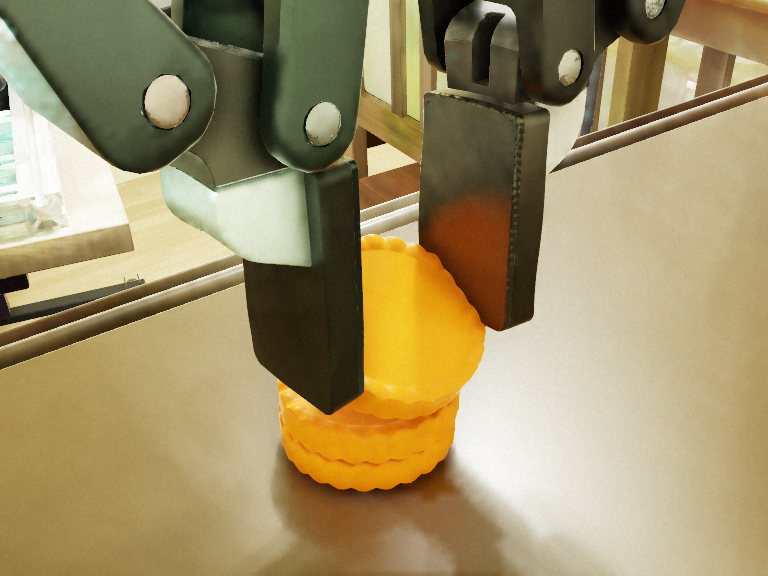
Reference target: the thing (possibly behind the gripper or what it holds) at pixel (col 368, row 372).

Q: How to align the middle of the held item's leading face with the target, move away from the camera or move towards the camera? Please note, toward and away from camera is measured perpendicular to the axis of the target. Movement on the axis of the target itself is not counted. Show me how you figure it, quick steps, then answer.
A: Lower end at (382,333), target at (368,372)
Gap along the axis ≈ 9.5 mm
Pushed straight on, it lands at (384,378)
Its miss has a component of 6.4 px towards the camera
Scale that way ≈ 3.58 px/mm
Offset = 6.4 / 3.58 = 1.8 mm
=> away
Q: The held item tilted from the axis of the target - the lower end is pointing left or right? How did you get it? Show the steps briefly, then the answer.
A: Lower end at (382,333)
10 mm back along its center line: (402,301)
If it were straight, that would be at (380,283)
The difference has a component of 20.6 px right
At about 6.24 px/mm, that's 20.6 / 6.24 = 3.3 mm
Its tail end leans asin(3.3 / 10) = 19° that way, so its lower end points left
=> left
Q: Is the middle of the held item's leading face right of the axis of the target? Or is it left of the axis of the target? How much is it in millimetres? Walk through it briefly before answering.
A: Lower end at (382,333), target at (368,372)
Gap along the axis ≈ 9.5 mm
Pushed straight on, it lands at (384,378)
Its miss has a component of 15.5 px right
Scale that way ≈ 5.72 px/mm
Offset = 15.5 / 5.72 = 2.7 mm
=> right, 2.7 mm
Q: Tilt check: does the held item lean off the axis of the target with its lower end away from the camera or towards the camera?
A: away
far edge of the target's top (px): (366,320)
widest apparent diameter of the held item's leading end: 191 px
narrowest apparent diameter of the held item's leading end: 152 px
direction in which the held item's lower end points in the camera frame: [-0.32, 0.55, 0.77]
